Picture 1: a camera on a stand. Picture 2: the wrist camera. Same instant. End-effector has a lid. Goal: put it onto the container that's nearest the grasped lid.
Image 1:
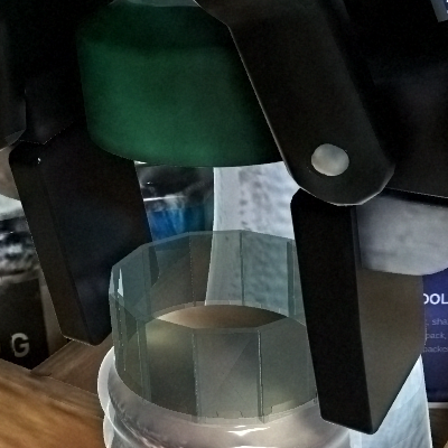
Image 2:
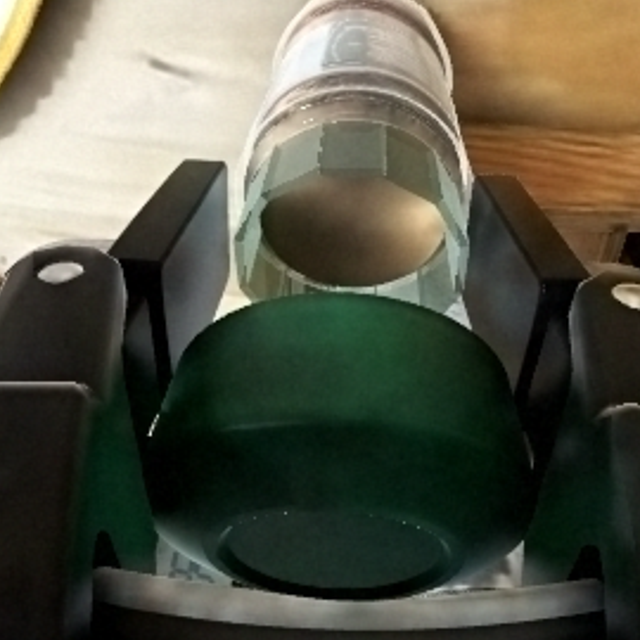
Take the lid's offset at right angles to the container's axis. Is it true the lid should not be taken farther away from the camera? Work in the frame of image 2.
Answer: Yes

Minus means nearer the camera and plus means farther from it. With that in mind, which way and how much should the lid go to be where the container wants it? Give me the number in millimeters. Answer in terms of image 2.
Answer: -3 mm
